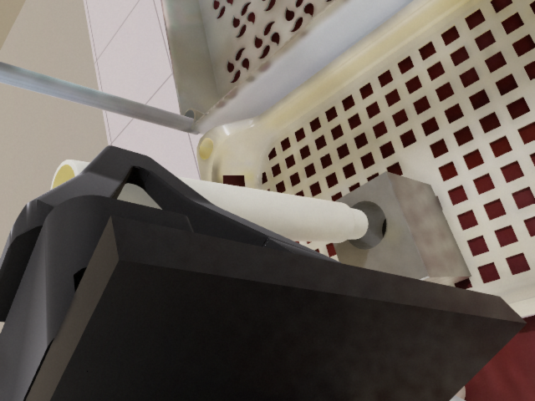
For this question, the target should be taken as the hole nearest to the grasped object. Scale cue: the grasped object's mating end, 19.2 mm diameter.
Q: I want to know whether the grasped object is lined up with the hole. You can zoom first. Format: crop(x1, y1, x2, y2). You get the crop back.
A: crop(210, 100, 410, 300)
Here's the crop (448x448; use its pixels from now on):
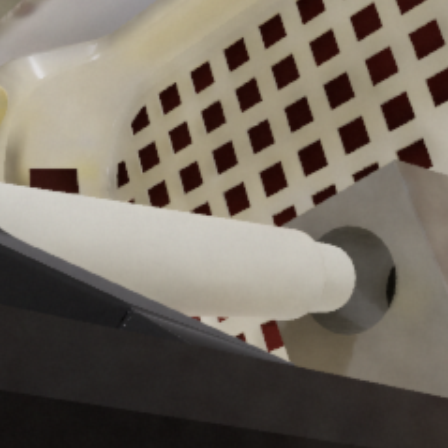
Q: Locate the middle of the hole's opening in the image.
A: (347, 280)
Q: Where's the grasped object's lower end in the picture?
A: (326, 278)
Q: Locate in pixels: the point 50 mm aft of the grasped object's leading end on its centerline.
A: (174, 263)
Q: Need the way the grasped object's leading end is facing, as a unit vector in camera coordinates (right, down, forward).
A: [0.70, 0.09, 0.71]
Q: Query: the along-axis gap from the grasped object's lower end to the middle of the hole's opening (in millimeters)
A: 12 mm
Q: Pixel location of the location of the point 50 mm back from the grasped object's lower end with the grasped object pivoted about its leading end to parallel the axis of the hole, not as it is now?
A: (177, 259)
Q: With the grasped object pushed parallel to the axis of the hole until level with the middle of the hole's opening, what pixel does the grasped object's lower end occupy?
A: (356, 282)
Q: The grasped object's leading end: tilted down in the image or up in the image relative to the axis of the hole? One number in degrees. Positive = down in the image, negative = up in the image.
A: -1
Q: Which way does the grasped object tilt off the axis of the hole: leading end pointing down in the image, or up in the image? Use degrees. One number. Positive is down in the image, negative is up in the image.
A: -1
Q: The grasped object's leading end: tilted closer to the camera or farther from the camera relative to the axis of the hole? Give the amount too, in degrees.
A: closer, 1 deg
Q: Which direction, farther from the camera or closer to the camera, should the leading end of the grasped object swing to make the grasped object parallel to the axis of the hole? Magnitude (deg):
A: farther, 1 deg
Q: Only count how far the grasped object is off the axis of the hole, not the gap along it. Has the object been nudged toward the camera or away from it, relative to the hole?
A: Toward it
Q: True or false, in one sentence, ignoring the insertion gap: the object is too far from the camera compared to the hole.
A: False, it is not too far from the camera.
